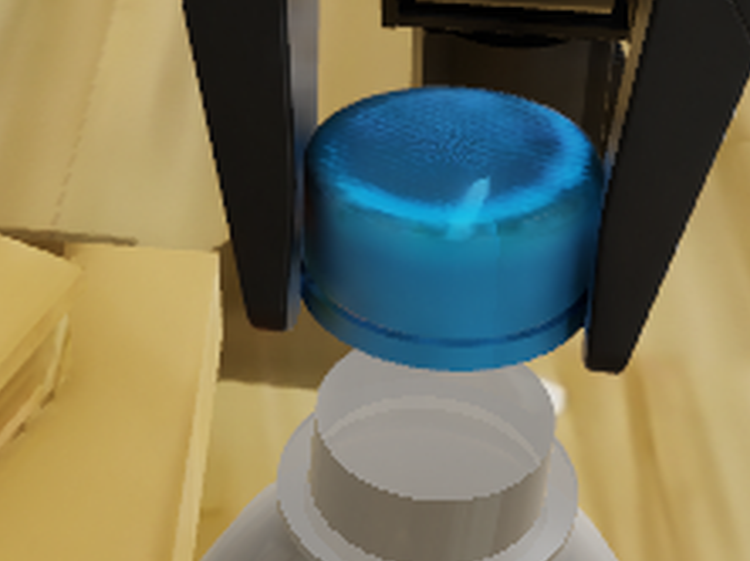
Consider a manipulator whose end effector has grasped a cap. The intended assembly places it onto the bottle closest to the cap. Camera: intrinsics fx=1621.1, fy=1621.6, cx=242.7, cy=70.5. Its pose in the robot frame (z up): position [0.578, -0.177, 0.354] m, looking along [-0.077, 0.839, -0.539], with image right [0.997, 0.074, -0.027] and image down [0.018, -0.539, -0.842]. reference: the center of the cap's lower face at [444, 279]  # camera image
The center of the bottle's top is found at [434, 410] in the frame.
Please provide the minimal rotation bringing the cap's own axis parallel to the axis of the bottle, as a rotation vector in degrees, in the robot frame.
[5, 0, 0]
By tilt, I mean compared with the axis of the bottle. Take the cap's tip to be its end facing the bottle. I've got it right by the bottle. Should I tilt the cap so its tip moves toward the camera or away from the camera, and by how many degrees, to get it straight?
Tip away from the camera, 5°
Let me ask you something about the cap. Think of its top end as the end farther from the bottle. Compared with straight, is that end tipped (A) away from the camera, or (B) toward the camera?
A
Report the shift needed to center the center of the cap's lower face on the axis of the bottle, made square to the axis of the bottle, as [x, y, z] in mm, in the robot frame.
[-0.7, -6.3, 0.0]
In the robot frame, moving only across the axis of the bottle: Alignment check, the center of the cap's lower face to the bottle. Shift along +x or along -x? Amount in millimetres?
-x, 0.7 mm
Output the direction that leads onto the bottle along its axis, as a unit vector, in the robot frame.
[0.00, 0.00, -1.00]
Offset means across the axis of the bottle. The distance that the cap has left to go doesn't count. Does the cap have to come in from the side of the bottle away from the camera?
Yes
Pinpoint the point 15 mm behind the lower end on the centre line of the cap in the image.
[450, 159]
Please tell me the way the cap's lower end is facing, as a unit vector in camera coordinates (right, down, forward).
[0.02, 0.89, 0.46]
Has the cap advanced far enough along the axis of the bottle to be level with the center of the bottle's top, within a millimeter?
No
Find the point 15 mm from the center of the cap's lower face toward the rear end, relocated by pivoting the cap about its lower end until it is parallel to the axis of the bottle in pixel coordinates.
[450, 167]
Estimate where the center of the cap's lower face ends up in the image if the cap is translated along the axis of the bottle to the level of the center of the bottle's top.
[439, 371]
